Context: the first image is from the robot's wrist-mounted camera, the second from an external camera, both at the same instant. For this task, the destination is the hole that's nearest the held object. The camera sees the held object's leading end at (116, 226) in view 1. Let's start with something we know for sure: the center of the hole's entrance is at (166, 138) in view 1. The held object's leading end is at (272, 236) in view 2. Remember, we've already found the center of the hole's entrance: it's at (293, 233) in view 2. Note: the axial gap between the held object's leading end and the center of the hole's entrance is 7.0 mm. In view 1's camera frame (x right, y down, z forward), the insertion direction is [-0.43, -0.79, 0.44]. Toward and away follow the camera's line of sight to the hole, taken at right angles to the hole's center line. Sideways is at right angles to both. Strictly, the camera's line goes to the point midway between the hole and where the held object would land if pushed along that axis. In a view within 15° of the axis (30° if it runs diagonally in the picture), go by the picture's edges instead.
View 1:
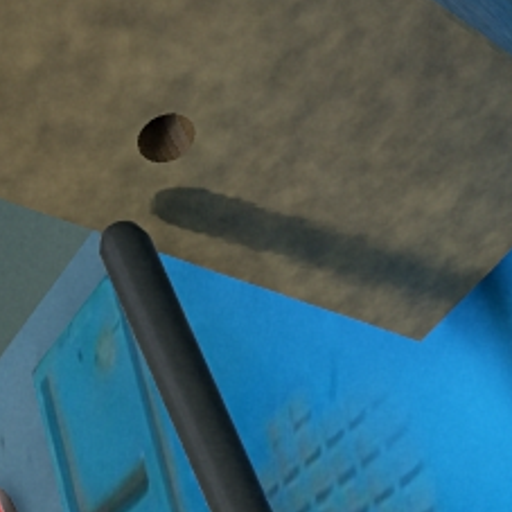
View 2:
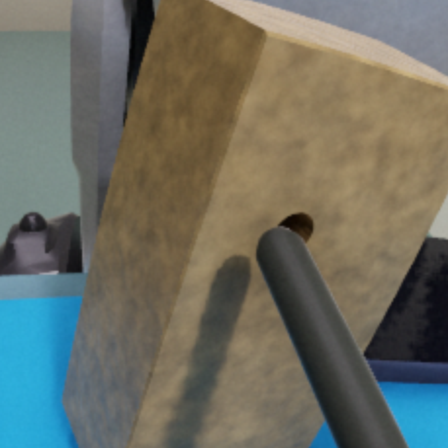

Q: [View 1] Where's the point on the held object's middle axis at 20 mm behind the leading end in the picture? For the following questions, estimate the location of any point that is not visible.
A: (178, 368)

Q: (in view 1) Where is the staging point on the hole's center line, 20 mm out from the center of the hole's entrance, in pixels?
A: (226, 253)

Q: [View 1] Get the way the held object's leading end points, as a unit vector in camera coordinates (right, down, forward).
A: [-0.42, -0.88, 0.24]

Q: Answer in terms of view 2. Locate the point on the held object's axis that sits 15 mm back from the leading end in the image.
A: (314, 323)

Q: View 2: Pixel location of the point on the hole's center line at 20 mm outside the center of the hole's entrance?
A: (373, 318)

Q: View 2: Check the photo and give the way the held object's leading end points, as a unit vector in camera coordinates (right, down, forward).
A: [-0.27, -0.70, 0.66]

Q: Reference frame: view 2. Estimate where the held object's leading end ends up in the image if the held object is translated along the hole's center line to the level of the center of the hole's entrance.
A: (247, 208)

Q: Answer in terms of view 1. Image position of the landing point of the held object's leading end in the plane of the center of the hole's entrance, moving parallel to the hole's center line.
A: (97, 186)

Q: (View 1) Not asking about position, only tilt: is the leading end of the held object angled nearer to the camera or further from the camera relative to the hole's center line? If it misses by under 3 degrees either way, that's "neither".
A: nearer

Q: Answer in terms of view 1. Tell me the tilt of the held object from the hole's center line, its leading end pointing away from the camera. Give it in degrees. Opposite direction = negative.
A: -11.9

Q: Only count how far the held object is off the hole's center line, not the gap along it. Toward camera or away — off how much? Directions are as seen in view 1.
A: 2.4 mm away from the camera.

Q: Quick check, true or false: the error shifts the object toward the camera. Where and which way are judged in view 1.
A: False

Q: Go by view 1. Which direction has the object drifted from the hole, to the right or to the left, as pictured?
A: It has drifted to the left.

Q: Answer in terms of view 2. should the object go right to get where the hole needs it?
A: yes
